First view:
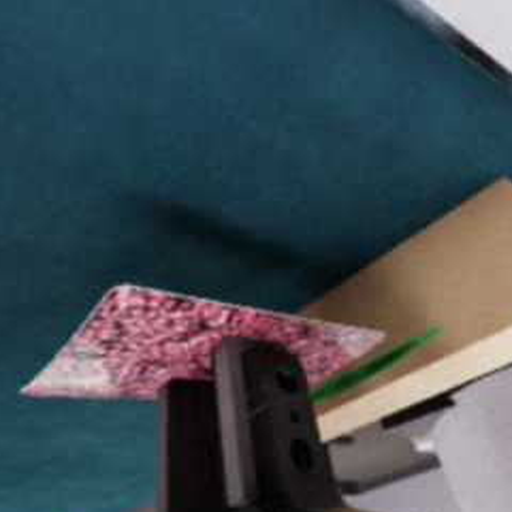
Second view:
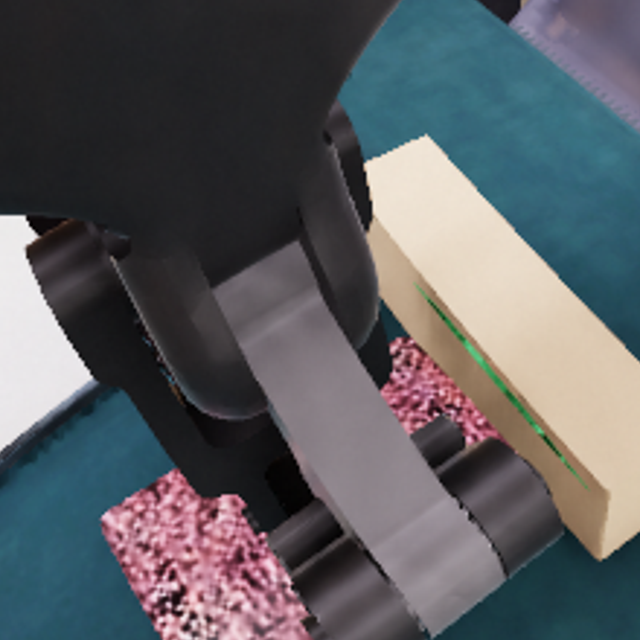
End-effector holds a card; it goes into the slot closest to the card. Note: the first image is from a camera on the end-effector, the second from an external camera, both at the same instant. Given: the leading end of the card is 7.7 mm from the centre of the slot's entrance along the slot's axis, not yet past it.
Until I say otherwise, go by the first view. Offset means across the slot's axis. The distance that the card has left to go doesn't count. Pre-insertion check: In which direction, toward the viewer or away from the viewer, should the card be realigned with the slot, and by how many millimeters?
Toward the viewer, 5.0 mm
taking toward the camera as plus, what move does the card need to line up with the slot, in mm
+5.0 mm
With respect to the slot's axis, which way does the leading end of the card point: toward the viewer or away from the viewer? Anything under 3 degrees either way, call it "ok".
ok
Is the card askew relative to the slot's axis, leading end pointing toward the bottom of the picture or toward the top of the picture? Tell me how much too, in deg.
6 degrees up
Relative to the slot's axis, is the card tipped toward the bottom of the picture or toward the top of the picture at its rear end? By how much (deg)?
6 degrees down
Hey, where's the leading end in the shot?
x=324, y=374
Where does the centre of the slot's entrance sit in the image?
x=351, y=379
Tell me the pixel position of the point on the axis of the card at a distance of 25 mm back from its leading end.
x=269, y=369
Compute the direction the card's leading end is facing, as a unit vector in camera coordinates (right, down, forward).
[0.76, 0.24, 0.60]
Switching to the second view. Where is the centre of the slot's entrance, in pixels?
x=492, y=375
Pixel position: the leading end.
x=477, y=410
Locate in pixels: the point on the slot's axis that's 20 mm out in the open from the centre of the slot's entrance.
x=421, y=419
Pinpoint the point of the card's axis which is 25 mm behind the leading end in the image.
x=388, y=467
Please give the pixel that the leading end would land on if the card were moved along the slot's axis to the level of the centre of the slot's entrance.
x=503, y=393
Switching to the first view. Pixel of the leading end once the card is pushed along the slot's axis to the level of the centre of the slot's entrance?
x=339, y=377
